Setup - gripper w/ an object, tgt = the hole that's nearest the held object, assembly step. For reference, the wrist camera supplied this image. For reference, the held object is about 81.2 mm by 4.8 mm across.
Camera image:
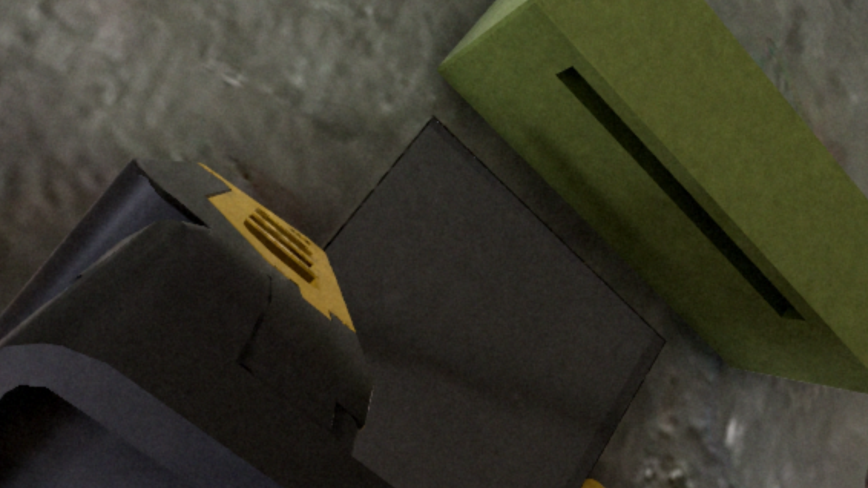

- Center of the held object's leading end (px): (552, 236)
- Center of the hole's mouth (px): (686, 203)
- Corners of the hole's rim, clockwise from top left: (555, 74), (572, 65), (806, 320), (781, 317)
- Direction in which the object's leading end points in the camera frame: [0.59, -0.75, 0.30]
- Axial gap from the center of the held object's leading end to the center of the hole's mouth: 19.3 mm
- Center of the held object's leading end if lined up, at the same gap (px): (645, 271)
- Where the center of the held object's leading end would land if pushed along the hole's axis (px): (593, 176)
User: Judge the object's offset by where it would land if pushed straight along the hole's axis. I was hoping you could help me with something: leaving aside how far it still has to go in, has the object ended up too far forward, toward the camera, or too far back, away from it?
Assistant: back
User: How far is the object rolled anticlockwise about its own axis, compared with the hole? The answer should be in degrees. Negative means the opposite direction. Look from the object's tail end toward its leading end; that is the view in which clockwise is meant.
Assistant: -1
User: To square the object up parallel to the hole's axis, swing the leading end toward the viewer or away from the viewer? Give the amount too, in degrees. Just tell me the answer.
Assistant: 1° away
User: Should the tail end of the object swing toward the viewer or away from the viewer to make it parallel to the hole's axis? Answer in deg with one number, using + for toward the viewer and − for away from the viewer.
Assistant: 1
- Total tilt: 2°
